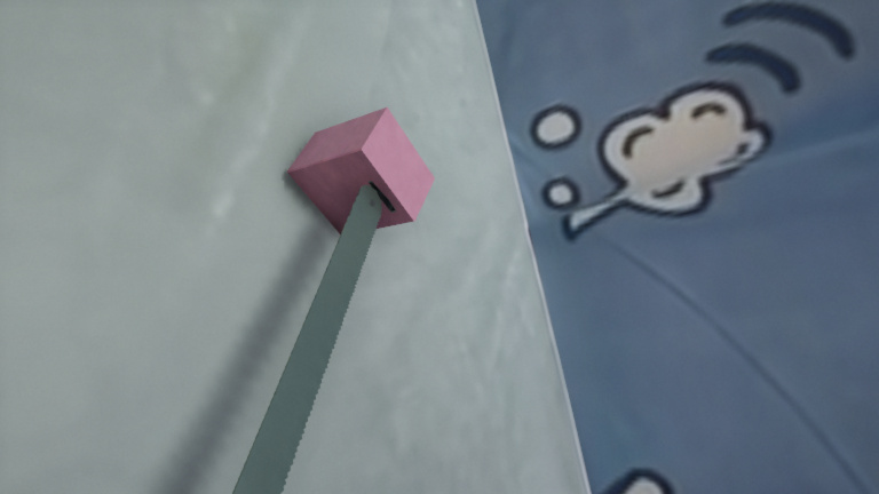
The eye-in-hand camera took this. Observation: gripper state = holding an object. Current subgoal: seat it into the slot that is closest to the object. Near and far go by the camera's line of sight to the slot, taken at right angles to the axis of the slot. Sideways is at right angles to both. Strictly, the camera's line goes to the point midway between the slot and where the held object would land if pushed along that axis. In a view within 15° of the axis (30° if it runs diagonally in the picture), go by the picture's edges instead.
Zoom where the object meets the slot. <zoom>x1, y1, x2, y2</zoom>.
<zoom>310, 150, 450, 290</zoom>
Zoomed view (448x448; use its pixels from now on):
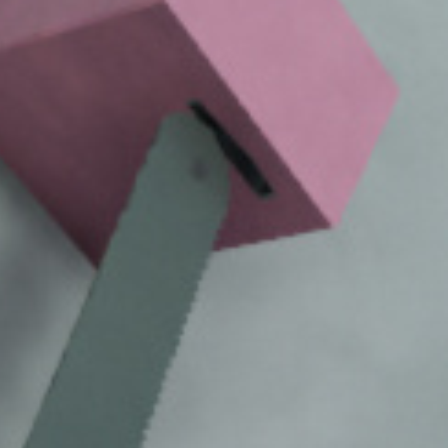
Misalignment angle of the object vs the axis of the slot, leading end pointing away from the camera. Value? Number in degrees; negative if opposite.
7
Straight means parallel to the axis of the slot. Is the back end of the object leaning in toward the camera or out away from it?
toward
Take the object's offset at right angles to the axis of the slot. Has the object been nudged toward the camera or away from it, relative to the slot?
Toward it
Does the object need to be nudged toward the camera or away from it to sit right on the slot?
Away from it
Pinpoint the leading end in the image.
(209,131)
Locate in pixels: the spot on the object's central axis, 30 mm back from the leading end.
(128,339)
